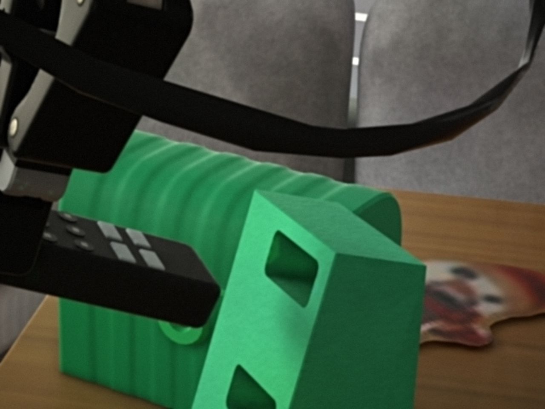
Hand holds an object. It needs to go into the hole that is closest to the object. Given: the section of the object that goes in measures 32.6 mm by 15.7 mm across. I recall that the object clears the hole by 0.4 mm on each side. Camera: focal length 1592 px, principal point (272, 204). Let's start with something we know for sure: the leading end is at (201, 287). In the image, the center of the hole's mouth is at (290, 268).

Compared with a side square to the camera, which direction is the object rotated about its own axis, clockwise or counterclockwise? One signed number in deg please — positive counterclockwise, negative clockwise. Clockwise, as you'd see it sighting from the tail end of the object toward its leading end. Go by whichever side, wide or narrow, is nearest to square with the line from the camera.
-23
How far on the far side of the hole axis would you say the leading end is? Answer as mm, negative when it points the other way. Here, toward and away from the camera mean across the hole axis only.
0
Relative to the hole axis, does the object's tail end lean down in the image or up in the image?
Up
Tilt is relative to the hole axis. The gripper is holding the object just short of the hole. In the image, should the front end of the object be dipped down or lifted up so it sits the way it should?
up
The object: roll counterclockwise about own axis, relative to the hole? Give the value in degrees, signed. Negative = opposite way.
-7
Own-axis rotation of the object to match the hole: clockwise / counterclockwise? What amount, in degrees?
Counterclockwise, 7 degrees
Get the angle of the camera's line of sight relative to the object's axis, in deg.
62 degrees
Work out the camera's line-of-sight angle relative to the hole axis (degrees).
60 degrees
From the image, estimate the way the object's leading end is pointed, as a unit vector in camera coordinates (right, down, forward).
[0.84, 0.23, 0.50]
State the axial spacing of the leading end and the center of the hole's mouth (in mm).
31 mm
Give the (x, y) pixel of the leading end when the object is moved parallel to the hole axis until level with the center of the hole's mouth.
(286, 298)
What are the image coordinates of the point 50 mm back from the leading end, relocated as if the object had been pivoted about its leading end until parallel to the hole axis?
(54, 269)
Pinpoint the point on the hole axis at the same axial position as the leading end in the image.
(205, 256)
